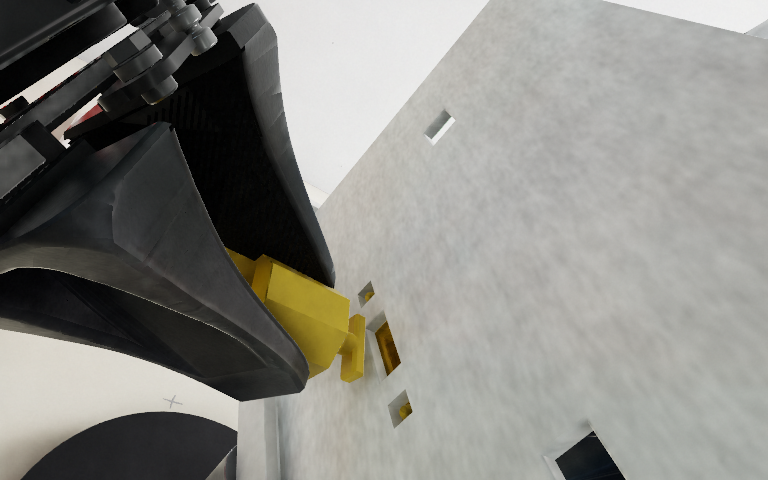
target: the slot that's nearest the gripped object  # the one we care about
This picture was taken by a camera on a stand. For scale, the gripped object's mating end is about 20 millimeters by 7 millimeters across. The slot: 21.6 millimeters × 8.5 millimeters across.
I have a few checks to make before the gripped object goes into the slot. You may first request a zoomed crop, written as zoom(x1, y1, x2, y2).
zoom(220, 290, 400, 470)
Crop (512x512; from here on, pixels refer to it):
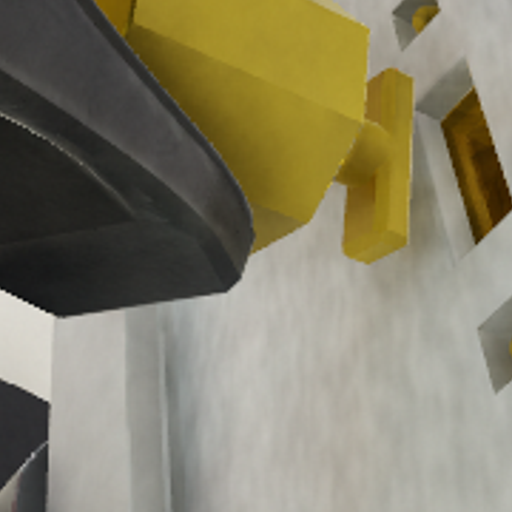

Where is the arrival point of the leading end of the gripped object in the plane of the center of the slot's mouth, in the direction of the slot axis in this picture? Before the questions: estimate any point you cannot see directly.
[417, 178]

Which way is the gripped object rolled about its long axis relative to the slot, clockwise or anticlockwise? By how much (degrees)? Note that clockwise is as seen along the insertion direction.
20.3° clockwise

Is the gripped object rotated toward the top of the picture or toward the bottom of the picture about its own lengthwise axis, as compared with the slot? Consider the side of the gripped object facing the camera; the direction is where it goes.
Down

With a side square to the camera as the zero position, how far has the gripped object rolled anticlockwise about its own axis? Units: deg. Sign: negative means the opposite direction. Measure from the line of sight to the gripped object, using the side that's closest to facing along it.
33.8

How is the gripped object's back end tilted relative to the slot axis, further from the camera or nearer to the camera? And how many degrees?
0.5° further

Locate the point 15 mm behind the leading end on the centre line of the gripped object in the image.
[279, 120]

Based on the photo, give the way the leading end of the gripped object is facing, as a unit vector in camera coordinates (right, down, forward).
[0.75, 0.44, 0.50]

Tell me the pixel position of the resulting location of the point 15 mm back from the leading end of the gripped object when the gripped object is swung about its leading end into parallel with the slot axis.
[280, 118]

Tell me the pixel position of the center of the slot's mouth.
[456, 153]

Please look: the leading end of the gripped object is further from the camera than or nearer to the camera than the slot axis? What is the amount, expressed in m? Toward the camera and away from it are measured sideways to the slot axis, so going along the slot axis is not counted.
0.005 m further

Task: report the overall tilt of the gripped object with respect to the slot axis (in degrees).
0.9
